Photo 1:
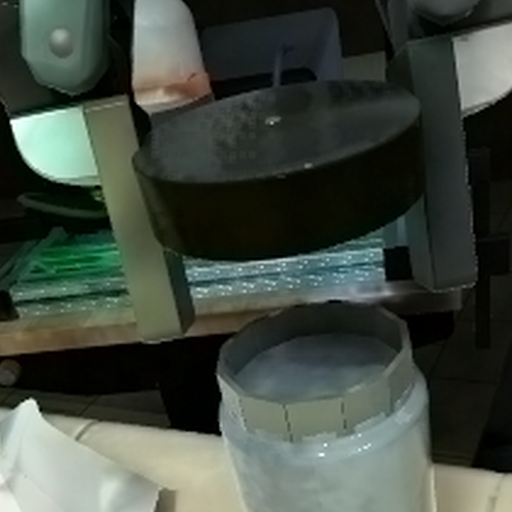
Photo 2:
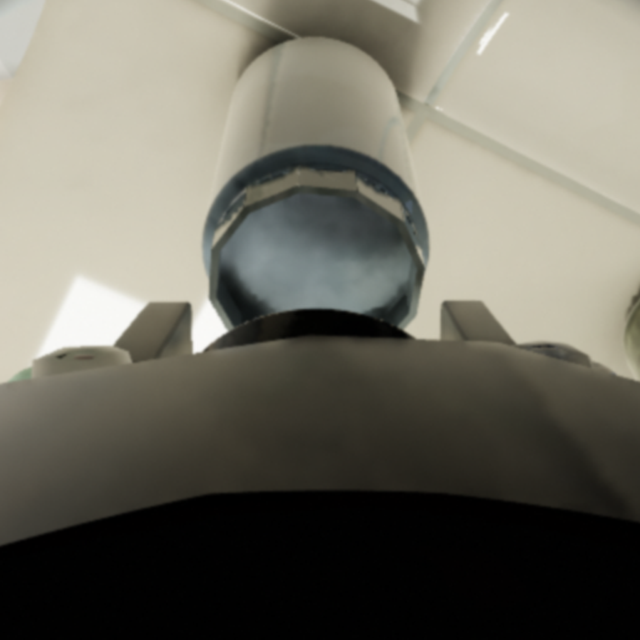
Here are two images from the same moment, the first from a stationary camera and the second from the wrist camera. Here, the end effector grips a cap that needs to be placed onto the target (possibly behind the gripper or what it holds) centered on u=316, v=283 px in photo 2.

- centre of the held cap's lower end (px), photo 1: (287, 200)
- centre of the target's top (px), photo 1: (312, 347)
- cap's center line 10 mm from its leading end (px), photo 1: (275, 136)
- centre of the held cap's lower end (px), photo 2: (316, 430)
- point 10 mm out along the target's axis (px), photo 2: (317, 314)
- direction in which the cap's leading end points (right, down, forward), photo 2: [-0.04, -0.48, 0.88]
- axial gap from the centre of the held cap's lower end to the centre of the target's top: 31.4 mm
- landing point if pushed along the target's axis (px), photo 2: (315, 317)
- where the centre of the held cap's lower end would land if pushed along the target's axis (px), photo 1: (315, 366)

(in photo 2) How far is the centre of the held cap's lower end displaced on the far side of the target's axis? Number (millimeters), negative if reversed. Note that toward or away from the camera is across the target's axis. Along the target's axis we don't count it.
7.1

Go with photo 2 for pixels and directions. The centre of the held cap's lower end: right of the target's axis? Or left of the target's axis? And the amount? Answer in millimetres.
left, 0.2 mm
